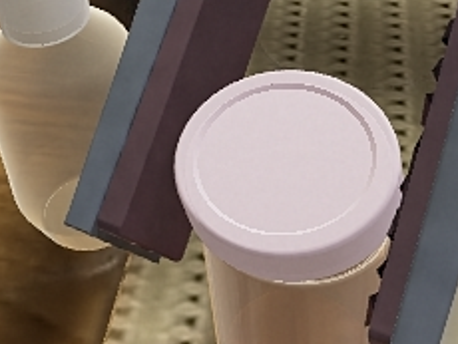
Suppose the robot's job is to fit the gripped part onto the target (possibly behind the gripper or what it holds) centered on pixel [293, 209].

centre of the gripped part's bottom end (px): [288, 181]
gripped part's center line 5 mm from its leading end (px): [282, 157]
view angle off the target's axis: 42°
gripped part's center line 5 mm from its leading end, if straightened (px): [287, 149]
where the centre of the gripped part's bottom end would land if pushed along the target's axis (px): [290, 209]
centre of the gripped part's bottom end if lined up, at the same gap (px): [292, 181]
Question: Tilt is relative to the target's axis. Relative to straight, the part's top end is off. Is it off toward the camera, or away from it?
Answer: toward
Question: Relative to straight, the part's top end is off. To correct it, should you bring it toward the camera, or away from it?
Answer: away
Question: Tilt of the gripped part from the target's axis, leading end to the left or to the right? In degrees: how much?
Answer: 6° right
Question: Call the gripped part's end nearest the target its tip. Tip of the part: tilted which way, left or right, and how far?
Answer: 6° to the right
